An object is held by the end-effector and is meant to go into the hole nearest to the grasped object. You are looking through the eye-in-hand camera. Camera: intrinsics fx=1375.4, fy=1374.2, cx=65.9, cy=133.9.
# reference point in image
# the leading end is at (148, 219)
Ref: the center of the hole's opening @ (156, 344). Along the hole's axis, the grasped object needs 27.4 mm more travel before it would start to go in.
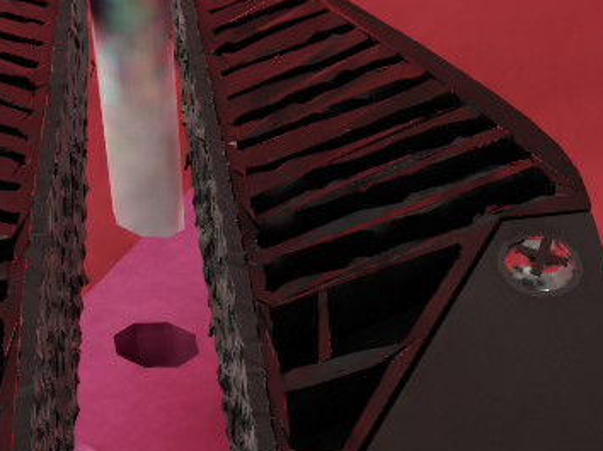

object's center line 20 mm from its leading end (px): (140, 102)
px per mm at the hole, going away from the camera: 5.3
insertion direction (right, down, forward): [0.15, 0.78, 0.60]
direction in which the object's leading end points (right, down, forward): [0.09, 0.70, 0.71]
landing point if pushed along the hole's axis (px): (172, 371)
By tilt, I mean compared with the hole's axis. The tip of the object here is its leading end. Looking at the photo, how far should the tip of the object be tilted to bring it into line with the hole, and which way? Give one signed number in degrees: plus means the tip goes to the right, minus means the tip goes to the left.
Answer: 3°
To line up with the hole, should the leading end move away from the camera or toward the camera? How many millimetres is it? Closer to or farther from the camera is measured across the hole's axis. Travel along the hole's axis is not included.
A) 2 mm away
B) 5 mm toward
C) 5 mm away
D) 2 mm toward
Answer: C
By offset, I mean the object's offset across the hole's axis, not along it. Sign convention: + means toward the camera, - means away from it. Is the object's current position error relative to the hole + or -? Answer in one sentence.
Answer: The error is +.
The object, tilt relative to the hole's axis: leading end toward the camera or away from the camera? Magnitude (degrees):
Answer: 8° away
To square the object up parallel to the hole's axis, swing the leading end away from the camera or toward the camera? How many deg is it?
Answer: 8° toward
